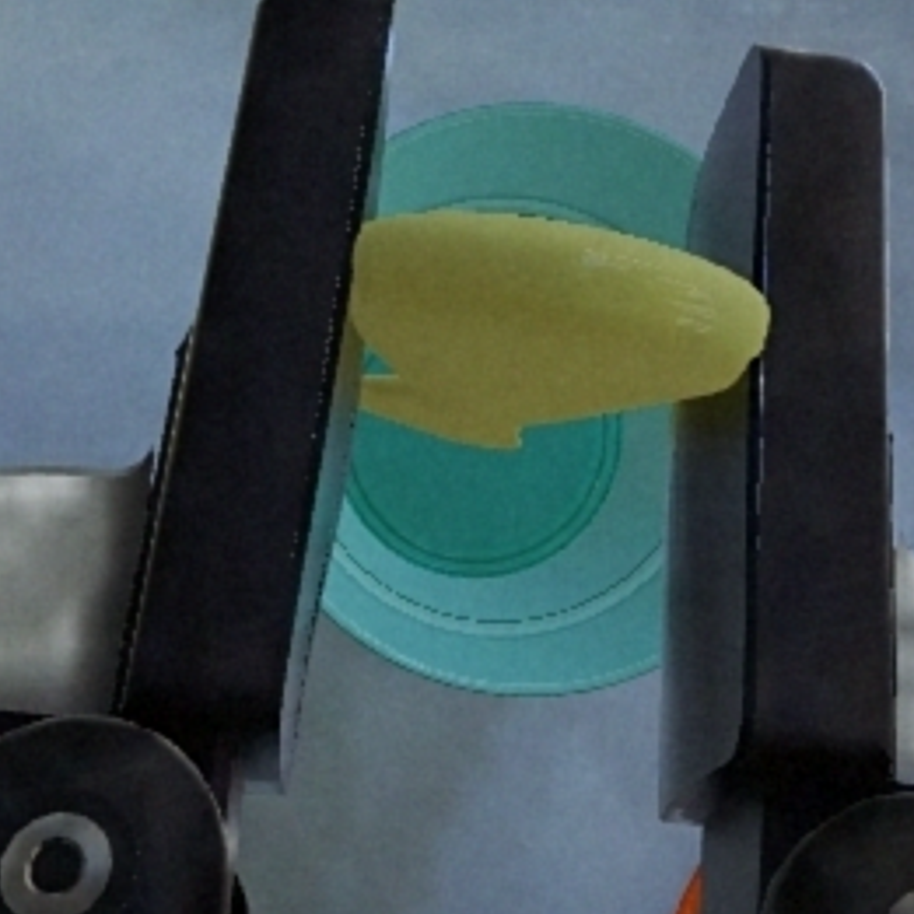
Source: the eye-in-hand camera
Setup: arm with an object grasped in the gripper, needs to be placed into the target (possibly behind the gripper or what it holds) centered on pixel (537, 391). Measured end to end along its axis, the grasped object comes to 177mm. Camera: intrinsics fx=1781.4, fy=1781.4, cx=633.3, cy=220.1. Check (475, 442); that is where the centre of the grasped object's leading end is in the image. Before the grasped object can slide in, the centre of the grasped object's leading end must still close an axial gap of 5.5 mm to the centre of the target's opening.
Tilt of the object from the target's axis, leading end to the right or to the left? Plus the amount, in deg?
0.8 degrees right

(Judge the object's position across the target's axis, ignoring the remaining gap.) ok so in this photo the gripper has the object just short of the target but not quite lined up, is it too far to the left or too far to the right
too far to the left

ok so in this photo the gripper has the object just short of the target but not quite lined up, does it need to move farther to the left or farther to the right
farther to the right

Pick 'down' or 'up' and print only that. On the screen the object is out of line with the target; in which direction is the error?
down

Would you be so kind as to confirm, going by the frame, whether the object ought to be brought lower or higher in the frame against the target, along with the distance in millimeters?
Higher, 7.6 mm

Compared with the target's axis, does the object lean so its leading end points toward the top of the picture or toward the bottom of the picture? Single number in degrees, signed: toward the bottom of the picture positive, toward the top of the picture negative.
-0.1

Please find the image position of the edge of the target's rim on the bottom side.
(534, 687)

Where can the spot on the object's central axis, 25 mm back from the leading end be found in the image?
(484, 435)

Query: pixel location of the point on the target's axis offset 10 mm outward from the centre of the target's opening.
(544, 387)

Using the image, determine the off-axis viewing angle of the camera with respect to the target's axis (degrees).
6.6

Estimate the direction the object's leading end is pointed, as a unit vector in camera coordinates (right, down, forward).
[-0.13, 0.16, 0.98]

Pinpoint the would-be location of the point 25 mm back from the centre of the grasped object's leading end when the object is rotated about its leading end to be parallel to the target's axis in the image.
(487, 434)

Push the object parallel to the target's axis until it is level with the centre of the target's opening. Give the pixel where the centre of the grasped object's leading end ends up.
(473, 444)
